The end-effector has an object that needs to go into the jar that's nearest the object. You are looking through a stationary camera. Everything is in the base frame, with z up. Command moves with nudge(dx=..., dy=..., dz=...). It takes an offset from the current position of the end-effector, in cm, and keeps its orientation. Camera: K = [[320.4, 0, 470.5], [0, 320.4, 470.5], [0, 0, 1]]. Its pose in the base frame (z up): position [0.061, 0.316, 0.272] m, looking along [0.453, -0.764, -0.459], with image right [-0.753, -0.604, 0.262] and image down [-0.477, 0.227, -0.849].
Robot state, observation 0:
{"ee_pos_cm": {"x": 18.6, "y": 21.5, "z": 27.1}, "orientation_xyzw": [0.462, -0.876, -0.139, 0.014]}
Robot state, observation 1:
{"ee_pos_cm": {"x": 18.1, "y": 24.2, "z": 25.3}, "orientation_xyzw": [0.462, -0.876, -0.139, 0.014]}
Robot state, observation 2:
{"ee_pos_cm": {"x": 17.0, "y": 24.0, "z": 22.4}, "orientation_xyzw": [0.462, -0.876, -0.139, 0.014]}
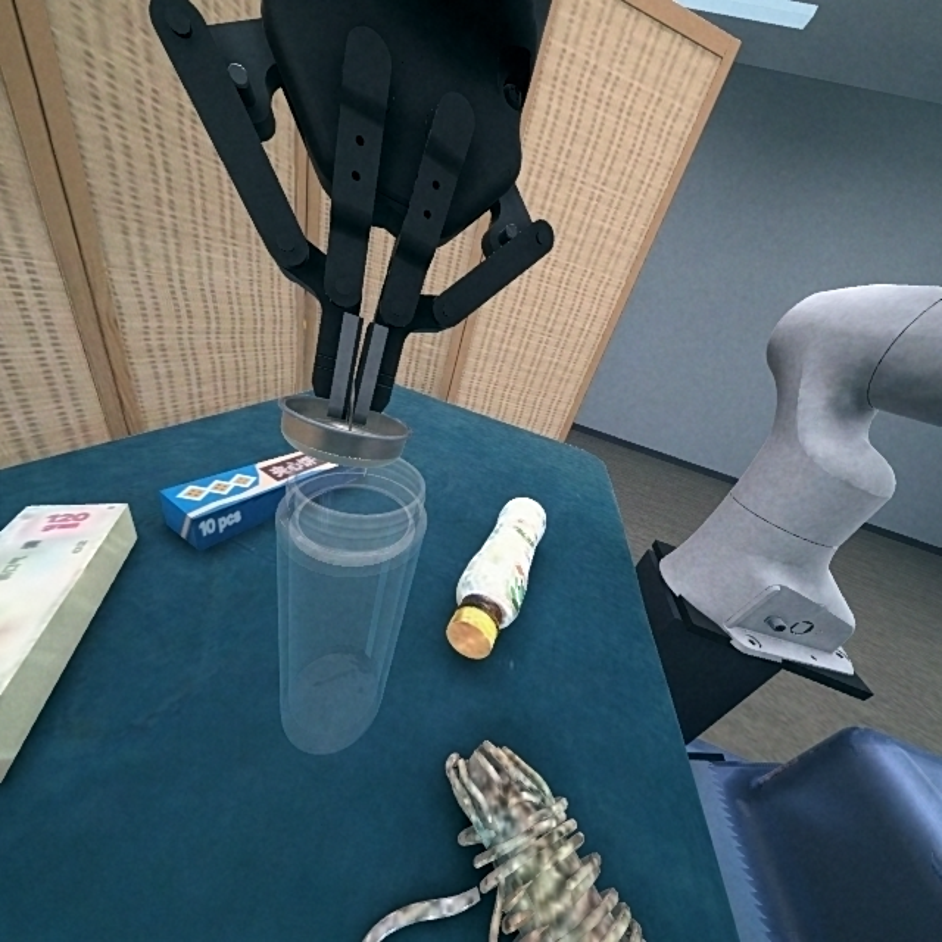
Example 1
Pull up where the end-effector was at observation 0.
{"x": 18.6, "y": 21.5, "z": 27.1}
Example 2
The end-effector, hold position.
nudge(dx=0.0, dy=0.0, dz=0.0)
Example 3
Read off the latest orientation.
[0.462, -0.876, -0.139, 0.014]
